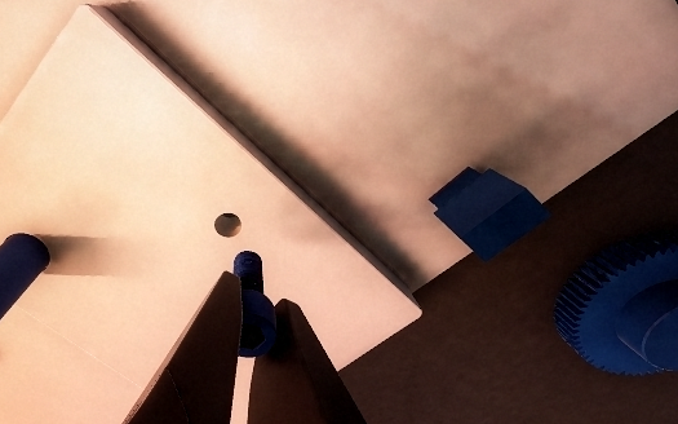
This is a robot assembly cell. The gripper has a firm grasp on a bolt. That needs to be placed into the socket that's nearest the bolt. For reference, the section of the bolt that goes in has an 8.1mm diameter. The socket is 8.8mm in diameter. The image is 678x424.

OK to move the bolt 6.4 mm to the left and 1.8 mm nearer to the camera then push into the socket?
Yes. It's already straight, so go ahead.
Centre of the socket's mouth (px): (228, 225)
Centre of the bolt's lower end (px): (247, 261)
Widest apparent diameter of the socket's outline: 27 px
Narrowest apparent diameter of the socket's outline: 24 px
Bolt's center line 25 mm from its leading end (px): (247, 325)
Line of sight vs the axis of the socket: 29.0°
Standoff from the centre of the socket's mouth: 17.6 mm
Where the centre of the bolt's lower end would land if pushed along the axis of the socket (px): (247, 230)
